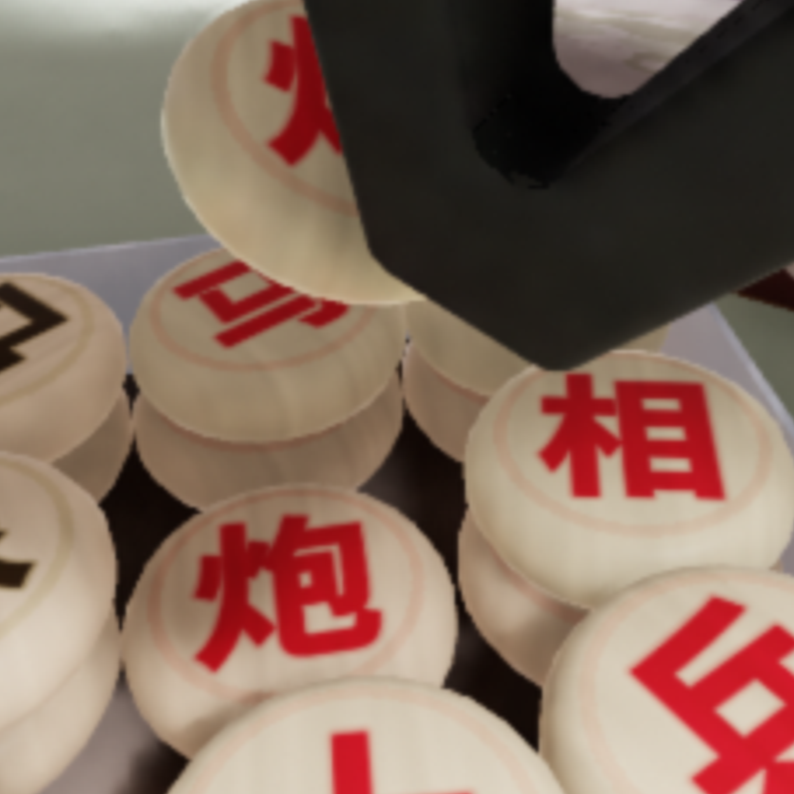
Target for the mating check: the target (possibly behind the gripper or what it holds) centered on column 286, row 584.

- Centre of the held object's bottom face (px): [333, 176]
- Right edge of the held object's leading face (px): [489, 197]
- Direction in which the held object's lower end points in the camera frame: [-0.33, 0.64, 0.70]
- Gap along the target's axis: 3.08 cm
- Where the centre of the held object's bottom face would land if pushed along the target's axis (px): [357, 485]
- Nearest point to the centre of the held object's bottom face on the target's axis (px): [246, 259]
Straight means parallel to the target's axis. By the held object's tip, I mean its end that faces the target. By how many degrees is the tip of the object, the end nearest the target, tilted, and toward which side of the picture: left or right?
19° to the left
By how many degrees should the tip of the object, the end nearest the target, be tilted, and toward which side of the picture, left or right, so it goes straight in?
19° to the right
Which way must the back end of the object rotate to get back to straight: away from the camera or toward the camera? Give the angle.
Away from the camera, 20°
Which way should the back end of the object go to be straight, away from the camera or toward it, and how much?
Away from the camera, 20 degrees.
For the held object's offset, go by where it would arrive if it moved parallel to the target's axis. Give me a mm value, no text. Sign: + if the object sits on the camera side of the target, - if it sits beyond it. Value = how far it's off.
-10.2
